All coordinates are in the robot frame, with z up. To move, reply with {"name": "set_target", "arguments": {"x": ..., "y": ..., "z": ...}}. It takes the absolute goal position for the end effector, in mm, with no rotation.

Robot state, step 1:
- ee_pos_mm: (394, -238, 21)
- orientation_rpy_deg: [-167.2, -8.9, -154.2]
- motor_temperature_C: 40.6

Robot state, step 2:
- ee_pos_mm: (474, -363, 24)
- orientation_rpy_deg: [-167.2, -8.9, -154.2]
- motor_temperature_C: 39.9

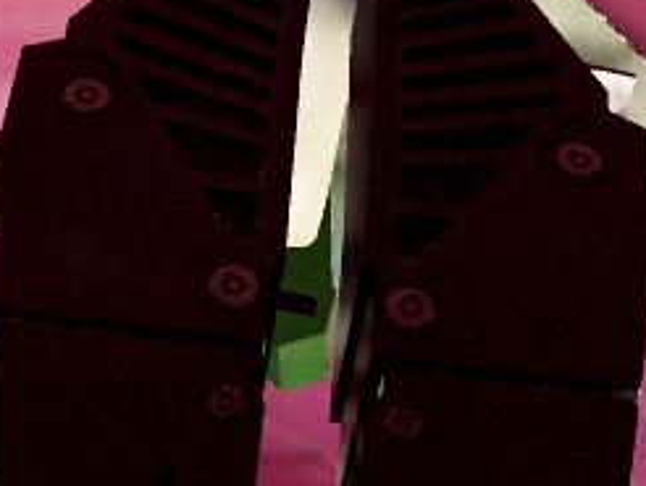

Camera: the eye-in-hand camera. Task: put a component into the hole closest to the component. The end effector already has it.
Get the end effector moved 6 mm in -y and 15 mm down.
{"name": "set_target", "arguments": {"x": 474, "y": -369, "z": 9}}
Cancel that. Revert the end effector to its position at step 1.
{"name": "set_target", "arguments": {"x": 394, "y": -238, "z": 21}}
